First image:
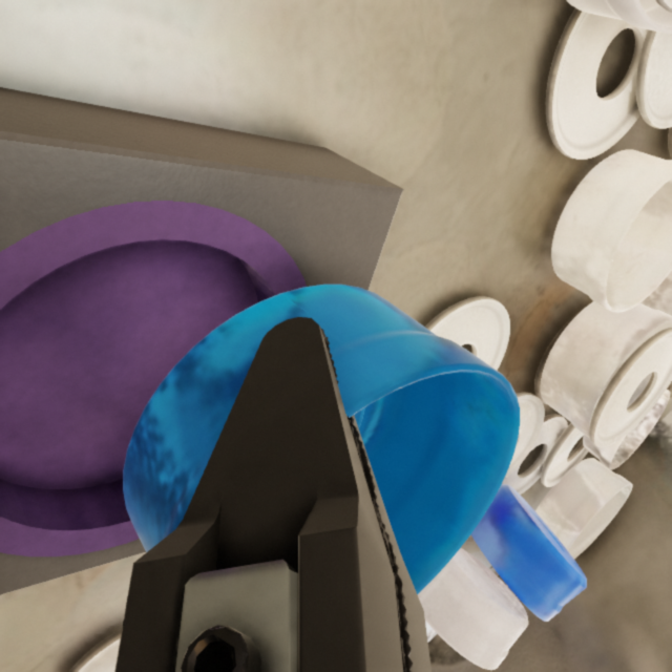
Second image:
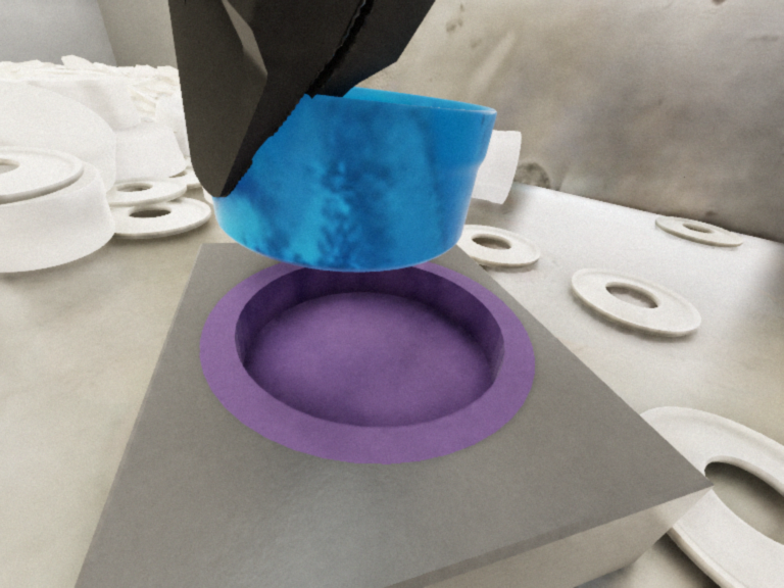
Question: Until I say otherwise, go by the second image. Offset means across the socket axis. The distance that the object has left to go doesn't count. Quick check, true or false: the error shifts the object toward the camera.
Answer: False
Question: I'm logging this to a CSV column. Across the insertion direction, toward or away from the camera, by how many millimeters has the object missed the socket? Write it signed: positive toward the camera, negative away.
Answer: -15
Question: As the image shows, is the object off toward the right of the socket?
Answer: No
